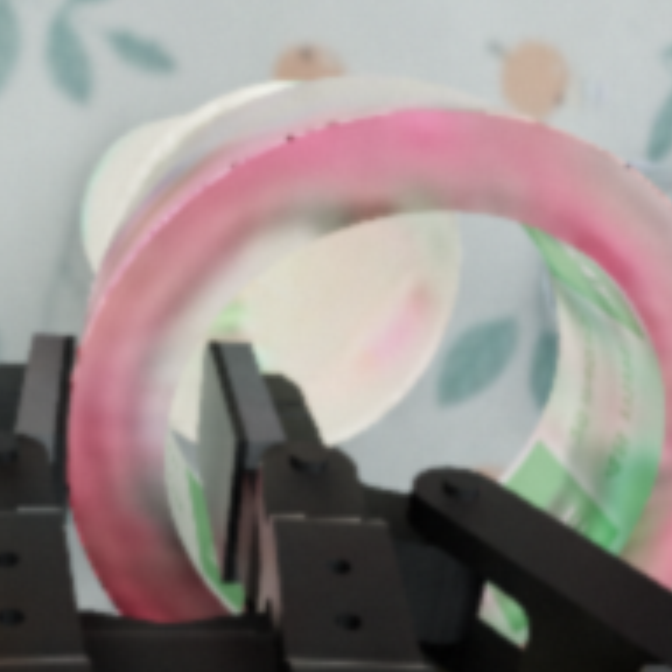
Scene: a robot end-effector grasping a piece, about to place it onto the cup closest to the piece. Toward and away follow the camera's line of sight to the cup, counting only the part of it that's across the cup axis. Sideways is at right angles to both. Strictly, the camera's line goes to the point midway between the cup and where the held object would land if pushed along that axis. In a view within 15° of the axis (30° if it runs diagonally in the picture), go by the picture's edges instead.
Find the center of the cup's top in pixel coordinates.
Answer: (294,275)
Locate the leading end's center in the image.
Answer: (365,362)
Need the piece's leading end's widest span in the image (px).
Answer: 559 px
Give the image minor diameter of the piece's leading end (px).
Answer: 517 px
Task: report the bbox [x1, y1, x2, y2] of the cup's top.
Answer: [101, 83, 463, 458]
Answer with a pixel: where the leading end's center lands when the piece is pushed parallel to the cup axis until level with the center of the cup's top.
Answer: (316,332)
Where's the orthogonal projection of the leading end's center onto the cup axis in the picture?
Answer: (341,300)
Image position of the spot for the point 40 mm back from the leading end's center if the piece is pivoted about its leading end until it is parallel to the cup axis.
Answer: (477,432)
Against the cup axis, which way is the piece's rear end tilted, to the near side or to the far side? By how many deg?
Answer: Near side, 10°
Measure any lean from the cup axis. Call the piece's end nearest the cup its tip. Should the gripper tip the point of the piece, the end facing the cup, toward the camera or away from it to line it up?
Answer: Toward the camera
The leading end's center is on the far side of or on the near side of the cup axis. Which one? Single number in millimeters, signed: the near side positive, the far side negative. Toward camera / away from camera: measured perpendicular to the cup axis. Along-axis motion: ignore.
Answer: -10.8
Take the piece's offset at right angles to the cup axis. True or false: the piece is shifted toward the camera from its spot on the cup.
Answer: False
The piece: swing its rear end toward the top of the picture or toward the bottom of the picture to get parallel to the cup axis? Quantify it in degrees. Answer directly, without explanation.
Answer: Up, 10°
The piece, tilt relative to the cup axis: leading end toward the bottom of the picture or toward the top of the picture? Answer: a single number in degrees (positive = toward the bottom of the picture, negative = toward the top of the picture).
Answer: -10
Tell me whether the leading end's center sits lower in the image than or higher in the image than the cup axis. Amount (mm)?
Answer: Lower, 7.7 mm
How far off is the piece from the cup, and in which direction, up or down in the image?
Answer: 7.7 mm down
